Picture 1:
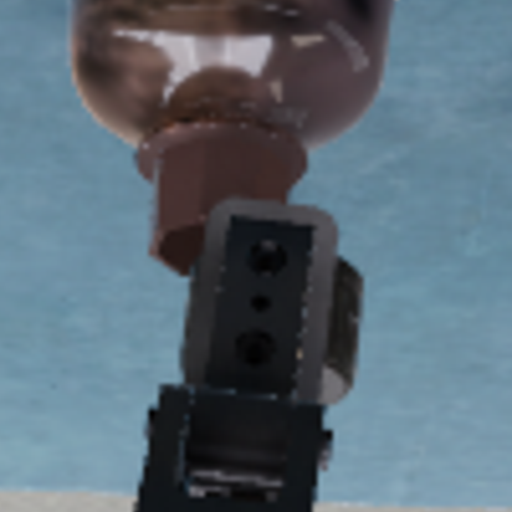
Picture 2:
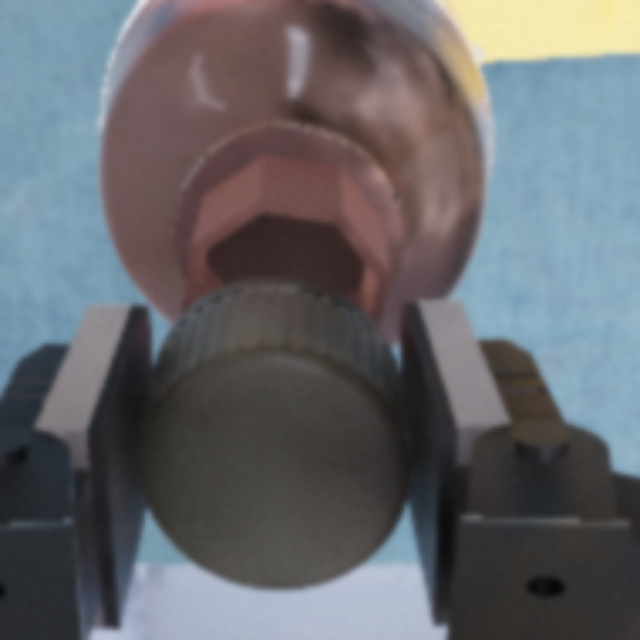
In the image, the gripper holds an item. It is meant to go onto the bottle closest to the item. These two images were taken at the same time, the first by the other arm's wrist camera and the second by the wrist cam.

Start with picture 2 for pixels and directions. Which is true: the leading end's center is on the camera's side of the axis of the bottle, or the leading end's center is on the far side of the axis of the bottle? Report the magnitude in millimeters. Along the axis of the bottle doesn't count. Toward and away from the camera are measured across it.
Far side, 10.8 mm
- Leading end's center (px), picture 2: x=277, y=397
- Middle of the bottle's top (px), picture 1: x=217, y=251
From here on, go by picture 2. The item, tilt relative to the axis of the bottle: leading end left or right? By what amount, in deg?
0 degrees
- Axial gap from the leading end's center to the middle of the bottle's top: 4.8 mm
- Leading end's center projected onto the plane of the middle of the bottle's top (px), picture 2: x=278, y=378
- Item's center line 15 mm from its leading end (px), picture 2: x=275, y=458
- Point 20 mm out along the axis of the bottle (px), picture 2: x=281, y=380
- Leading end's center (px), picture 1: x=276, y=280
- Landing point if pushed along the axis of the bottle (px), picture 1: x=277, y=255
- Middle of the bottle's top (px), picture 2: x=284, y=298
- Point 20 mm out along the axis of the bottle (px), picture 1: x=212, y=354
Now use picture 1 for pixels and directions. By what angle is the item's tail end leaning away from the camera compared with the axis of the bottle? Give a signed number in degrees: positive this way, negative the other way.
-1
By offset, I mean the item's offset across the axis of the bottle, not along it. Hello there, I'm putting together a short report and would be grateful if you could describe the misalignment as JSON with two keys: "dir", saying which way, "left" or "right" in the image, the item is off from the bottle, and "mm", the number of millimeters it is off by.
{"dir": "right", "mm": 10.7}
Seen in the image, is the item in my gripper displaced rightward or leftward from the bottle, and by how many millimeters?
Rightward, 10.7 mm
